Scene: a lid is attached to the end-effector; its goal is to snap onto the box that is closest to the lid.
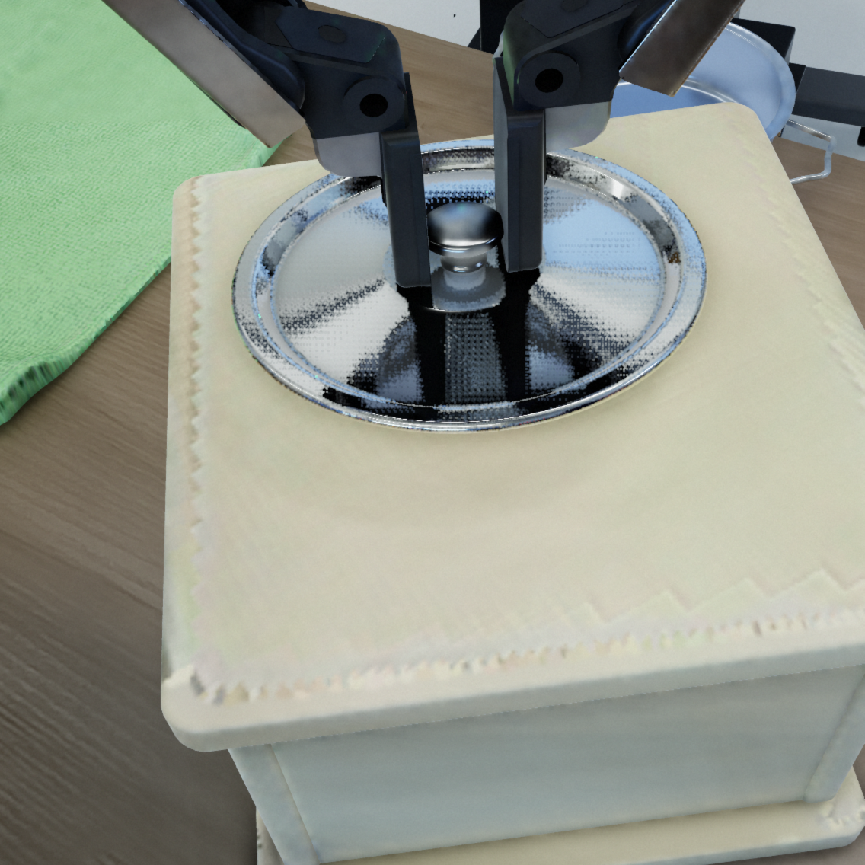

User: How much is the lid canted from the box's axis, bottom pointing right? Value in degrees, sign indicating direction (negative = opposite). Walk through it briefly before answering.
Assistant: Bottom at (464, 276)
10 mm back along its center line: (462, 237)
If it were straight, that would be at (462, 241)
The difference has a component of 0.4 px left
At about 4.88 px/mm, that's 0.4 / 4.88 = 0.1 mm
Its top leans asin(0.1 / 10) = 1° that way, so its bottom points right
Final answer: +1
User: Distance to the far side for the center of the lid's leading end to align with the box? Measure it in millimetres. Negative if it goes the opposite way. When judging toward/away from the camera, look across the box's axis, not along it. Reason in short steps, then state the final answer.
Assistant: Bottom at (464, 276), box at (509, 356)
Gap along the axis ≈ 12.9 mm
Pushed straight on, it lands at (467, 317)
Its miss has a component of 40.1 px to the far side
Scale that way ≈ 3.43 px/mm
Offset = 40.1 / 3.43 = 11.7 mm
Final answer: -11.7
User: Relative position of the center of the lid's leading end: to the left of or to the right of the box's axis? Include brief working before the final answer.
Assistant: Bottom at (464, 276), box at (509, 356)
Gap along the axis ≈ 12.9 mm
Pushed straight on, it lands at (467, 317)
Its miss has a component of 41.5 px left
Scale that way ≈ 4.63 px/mm
Offset = 41.5 / 4.63 = 9.0 mm
Final answer: left
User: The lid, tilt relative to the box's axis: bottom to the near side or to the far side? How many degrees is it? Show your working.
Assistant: If it were straight, the lid would be seen about 45° from end-on
It's seen about 53° from end-on
Its top leans 53 - 45 = 8° to the far side, so its bottom points to the near side
Final answer: 8° to the near side
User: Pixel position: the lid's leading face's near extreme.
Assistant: (466, 416)
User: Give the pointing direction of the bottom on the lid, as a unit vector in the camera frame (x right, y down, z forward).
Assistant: [0.10, 0.73, 0.67]
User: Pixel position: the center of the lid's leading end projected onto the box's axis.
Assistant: (509, 314)
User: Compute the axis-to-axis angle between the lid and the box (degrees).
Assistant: 8
